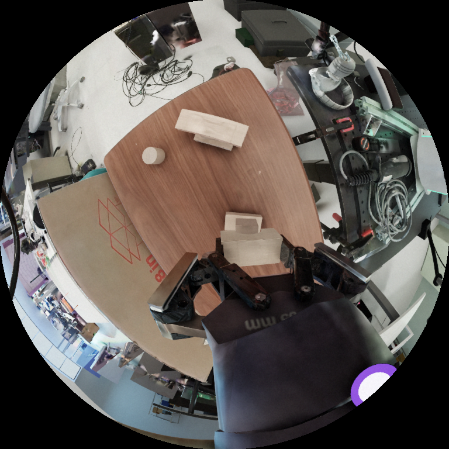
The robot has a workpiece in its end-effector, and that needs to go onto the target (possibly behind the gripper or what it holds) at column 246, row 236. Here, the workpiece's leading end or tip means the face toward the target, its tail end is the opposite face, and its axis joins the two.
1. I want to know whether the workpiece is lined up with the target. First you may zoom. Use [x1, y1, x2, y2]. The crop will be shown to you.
[180, 190, 280, 290]
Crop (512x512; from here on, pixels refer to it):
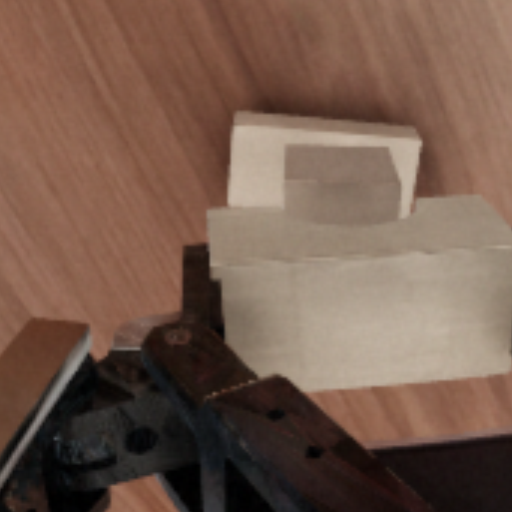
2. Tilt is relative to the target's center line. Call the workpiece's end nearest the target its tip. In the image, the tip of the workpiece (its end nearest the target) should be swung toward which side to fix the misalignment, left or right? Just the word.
right
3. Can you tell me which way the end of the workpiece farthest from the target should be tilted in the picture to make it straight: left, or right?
Left
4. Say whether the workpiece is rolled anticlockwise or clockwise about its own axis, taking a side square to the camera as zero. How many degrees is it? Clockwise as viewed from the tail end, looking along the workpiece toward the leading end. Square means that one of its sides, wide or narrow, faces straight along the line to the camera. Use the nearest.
Clockwise, 22.4°
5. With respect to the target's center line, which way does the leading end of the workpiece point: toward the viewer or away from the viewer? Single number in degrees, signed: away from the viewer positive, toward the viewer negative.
1.1
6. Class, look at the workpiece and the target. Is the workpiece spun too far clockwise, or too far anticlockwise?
anticlockwise
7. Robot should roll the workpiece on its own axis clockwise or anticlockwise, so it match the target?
clockwise
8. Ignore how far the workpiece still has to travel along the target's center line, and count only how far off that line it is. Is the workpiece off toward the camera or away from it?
toward
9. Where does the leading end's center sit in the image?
(347, 261)
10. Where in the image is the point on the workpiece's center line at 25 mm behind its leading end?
(369, 314)
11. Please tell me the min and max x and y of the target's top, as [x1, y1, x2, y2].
[279, 180, 403, 293]
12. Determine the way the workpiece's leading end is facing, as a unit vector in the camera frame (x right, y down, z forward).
[-0.04, -0.31, 0.95]
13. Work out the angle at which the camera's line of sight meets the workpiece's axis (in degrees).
26.8°
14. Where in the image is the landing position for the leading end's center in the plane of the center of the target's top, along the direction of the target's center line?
(342, 225)
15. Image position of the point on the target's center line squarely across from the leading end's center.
(344, 276)
